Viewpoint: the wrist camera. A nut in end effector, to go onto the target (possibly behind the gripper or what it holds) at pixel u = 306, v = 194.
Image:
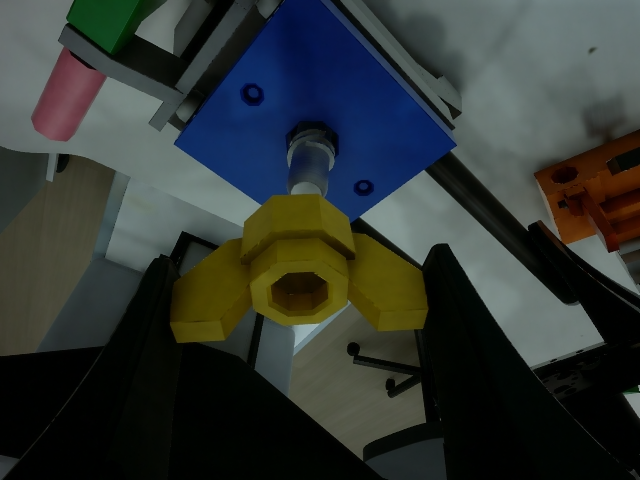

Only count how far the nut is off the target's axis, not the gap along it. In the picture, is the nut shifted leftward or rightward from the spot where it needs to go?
It's shifted leftward.

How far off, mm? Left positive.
1.1 mm

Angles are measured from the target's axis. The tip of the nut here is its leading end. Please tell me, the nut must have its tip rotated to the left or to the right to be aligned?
To the right.

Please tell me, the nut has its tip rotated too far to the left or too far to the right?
Too far to the left.

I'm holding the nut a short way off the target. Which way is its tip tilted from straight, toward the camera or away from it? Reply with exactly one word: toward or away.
away
